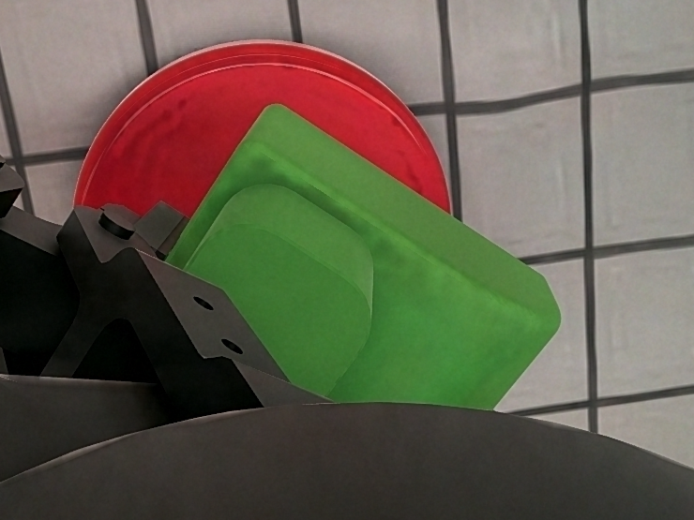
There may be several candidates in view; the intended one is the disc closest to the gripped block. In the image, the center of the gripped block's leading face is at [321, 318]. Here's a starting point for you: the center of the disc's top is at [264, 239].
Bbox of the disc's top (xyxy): [76, 52, 447, 404]
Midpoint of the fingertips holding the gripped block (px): [310, 359]
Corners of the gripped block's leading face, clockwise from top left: [272, 96], [552, 280], [365, 512], [106, 353]
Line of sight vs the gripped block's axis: 24 degrees
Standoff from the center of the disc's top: 49.9 mm
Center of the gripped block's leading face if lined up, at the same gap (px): [268, 318]
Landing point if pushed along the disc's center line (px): [306, 239]
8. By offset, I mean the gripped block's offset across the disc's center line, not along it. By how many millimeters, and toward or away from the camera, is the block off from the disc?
1.3 mm away from the camera.
